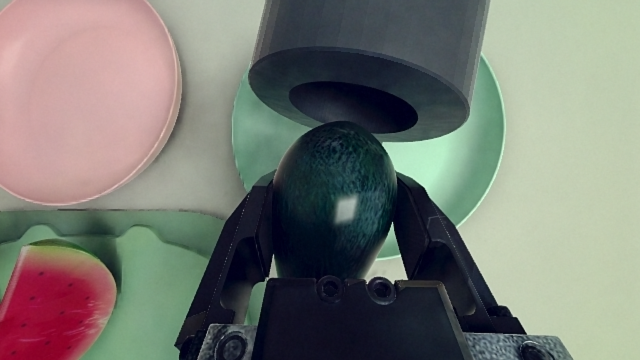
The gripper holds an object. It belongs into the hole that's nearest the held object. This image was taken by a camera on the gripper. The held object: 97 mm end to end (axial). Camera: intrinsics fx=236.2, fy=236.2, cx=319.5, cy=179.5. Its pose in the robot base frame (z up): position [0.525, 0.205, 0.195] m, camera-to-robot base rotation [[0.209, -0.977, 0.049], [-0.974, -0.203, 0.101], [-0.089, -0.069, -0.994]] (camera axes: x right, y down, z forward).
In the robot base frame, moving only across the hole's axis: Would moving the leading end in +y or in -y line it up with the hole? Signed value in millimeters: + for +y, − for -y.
-0.5
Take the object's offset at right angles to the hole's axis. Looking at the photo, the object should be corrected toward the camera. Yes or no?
Yes
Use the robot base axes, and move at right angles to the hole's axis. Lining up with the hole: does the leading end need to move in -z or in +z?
+z
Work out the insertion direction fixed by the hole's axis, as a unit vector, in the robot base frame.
[1.00, 0.00, 0.00]
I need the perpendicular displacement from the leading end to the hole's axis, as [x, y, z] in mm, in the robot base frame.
[0.0, -0.5, 5.3]
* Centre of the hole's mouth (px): [351, 113]
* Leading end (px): [348, 122]
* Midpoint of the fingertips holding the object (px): [332, 178]
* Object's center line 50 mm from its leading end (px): [327, 225]
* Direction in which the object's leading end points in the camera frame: [0.21, -0.98, 0.05]
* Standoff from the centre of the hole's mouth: 2.9 mm
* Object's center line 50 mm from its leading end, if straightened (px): [326, 224]
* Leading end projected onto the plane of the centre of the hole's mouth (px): [349, 116]
